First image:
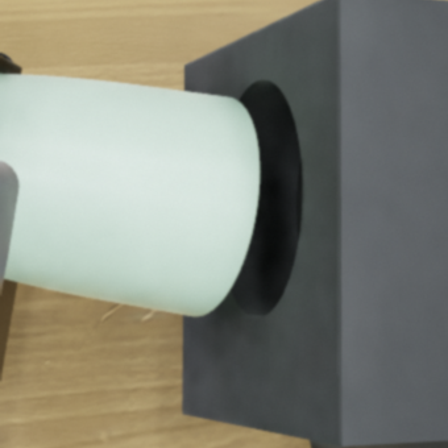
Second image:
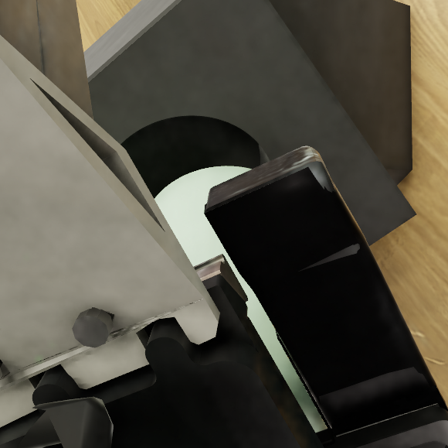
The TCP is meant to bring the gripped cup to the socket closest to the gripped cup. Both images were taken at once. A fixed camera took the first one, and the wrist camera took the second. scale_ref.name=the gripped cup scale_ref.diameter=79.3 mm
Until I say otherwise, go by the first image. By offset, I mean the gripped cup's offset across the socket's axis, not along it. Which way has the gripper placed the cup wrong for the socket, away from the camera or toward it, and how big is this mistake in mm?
Away from the camera, 24.6 mm.

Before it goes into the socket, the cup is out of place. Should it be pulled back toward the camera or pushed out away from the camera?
Pulled back

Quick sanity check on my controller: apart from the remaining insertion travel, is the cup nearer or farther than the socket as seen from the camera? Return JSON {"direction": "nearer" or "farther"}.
{"direction": "farther"}

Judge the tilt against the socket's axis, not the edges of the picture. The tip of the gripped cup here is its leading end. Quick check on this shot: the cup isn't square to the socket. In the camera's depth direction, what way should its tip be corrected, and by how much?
Toward the camera, 5°

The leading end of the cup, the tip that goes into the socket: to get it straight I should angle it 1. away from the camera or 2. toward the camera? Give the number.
2

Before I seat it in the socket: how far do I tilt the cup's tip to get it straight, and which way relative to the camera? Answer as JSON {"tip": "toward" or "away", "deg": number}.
{"tip": "toward", "deg": 5}

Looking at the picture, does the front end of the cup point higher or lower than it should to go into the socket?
lower

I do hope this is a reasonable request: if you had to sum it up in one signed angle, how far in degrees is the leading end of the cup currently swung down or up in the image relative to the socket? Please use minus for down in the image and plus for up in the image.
-7°

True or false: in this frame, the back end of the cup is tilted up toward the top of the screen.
True

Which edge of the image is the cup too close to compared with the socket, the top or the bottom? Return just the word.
bottom

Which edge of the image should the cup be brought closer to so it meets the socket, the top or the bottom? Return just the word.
top
